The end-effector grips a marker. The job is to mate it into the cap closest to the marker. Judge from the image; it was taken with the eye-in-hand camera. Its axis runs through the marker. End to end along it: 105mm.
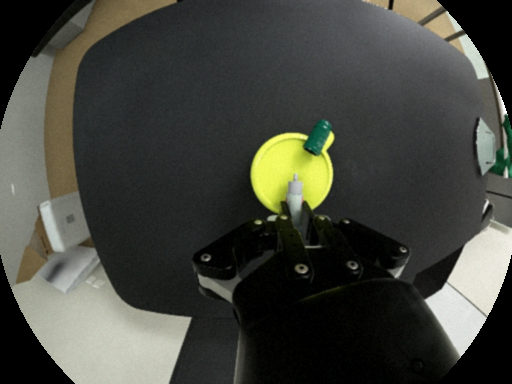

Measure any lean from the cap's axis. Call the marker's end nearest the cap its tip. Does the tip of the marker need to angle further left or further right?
Further right

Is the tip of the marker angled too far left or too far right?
Too far left

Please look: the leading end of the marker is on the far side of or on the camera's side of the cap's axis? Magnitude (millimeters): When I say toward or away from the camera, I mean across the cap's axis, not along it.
Hard to tell from this view: probably between 8.0 mm to the camera's side and 17.0 mm to the far side. A closer look or another angle would help.

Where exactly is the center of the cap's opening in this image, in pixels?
(310,151)

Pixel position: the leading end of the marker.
(295,173)

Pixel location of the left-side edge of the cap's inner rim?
(303,147)

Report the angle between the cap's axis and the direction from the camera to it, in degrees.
80.6

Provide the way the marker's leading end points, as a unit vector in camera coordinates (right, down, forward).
[0.03, -0.99, -0.13]

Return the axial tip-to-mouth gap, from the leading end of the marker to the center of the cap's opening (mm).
24.6

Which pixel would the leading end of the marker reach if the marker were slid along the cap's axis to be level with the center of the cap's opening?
(308,150)

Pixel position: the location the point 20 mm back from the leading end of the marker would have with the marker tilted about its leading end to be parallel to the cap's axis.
(284,192)
